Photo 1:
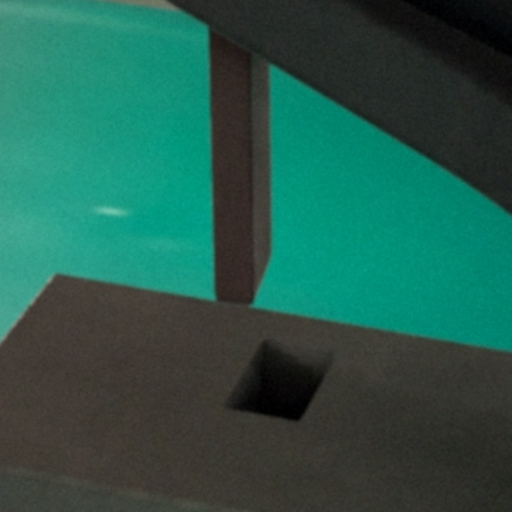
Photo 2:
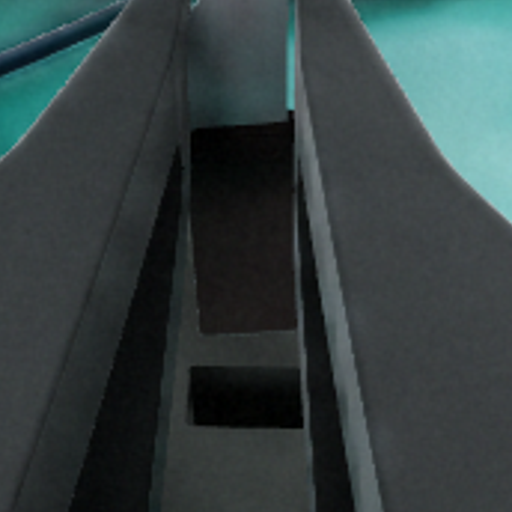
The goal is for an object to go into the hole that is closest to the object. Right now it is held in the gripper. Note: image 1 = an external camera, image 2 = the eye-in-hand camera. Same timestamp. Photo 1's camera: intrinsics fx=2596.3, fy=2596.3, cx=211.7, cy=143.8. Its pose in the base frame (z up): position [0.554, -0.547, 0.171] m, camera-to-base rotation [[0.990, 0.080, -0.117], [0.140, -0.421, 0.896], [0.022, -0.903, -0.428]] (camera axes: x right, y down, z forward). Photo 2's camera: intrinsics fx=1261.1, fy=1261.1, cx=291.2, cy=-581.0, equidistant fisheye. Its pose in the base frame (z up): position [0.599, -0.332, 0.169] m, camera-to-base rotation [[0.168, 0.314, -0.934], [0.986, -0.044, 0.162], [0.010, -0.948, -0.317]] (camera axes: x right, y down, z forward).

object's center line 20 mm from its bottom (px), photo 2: (246, 212)
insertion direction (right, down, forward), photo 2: [-0.01, 0.95, 0.32]
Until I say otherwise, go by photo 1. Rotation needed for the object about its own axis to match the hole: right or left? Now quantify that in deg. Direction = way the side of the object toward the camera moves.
6.2° left
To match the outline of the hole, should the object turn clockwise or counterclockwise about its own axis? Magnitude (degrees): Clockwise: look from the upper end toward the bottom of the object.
6.2° clockwise
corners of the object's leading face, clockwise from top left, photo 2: (198, 311), (298, 304), (303, 333), (200, 341)
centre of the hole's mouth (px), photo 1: (281, 379)
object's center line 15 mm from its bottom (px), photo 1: (241, 148)
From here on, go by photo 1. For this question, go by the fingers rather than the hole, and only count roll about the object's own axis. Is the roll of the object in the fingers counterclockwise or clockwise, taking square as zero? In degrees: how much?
6.2° counterclockwise
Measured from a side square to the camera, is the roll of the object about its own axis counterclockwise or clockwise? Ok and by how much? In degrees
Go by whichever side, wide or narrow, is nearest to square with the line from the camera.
11.2° clockwise
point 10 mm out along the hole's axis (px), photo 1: (284, 291)
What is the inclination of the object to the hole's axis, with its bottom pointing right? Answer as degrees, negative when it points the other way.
2.5
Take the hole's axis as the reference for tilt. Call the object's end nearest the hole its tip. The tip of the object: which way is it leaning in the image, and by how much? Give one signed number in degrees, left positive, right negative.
-2.5°
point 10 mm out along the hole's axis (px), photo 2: (254, 355)
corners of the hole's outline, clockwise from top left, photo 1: (264, 338), (338, 351), (300, 421), (222, 407)
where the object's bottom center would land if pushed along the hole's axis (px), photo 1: (241, 374)
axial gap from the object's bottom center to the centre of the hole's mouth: 10.0 mm
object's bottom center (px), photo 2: (250, 323)
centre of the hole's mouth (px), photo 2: (255, 397)
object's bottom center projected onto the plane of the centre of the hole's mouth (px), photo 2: (251, 366)
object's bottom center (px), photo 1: (243, 286)
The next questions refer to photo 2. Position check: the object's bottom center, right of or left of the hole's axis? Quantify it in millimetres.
0.3 mm left
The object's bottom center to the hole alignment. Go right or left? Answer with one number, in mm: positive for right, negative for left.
0.3
